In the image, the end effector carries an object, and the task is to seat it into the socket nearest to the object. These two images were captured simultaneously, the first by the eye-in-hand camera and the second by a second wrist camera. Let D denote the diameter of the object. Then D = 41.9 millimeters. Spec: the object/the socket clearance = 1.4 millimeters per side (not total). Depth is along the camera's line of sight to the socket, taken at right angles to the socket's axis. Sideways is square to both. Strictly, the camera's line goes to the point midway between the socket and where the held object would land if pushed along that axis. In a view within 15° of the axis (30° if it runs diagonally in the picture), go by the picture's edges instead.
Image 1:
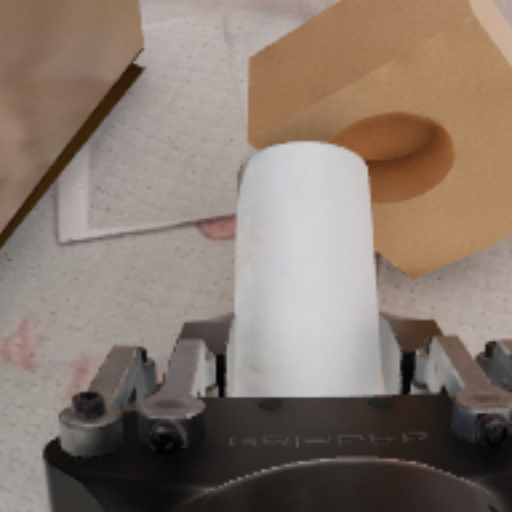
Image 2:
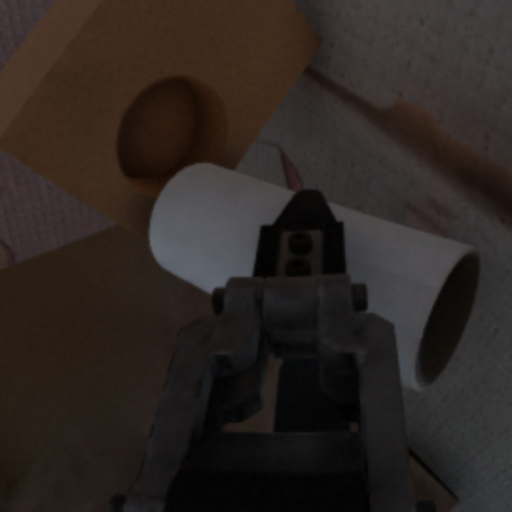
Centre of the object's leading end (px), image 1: (302, 176)
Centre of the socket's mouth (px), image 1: (389, 161)
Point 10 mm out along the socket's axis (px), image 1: (392, 184)
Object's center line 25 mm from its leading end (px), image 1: (304, 247)
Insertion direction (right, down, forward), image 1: [0.02, -0.71, 0.70]
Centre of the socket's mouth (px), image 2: (174, 138)
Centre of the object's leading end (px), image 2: (194, 219)
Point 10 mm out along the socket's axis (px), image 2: (189, 146)
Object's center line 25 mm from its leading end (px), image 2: (245, 241)
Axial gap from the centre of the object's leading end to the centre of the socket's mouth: 7.6 mm
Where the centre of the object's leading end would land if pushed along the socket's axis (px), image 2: (183, 211)
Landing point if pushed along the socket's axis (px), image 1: (301, 158)
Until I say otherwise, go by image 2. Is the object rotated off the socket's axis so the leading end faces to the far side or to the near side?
Near side
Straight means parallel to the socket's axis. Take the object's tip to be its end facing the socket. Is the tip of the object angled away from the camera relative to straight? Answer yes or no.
no
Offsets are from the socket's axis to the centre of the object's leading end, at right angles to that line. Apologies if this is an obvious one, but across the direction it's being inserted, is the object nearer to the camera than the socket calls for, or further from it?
further
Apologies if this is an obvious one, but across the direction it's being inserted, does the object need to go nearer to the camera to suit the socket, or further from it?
nearer
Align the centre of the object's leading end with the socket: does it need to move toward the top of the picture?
Yes
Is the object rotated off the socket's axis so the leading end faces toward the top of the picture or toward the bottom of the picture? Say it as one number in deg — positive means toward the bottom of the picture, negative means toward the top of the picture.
9
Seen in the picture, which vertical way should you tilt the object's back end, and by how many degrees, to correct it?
Down, 9°
